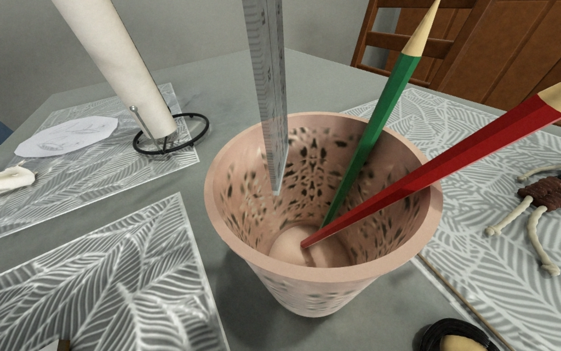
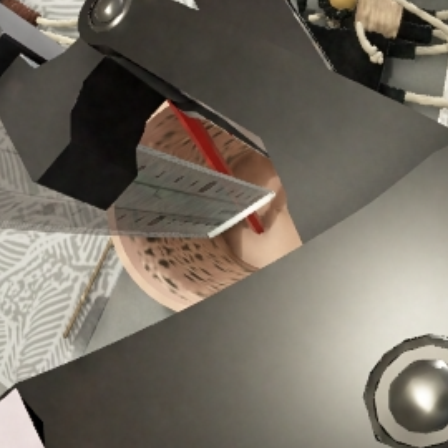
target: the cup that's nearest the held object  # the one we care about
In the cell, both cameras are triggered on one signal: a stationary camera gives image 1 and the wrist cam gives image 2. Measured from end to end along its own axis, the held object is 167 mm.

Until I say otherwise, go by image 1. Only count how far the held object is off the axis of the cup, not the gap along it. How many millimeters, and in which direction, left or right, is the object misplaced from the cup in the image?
13 mm, left
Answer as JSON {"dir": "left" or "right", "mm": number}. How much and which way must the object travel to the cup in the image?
{"dir": "right", "mm": 13}
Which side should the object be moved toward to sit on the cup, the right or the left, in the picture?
right
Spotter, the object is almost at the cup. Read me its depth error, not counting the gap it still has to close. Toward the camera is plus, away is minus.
+6 mm
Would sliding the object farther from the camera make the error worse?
No
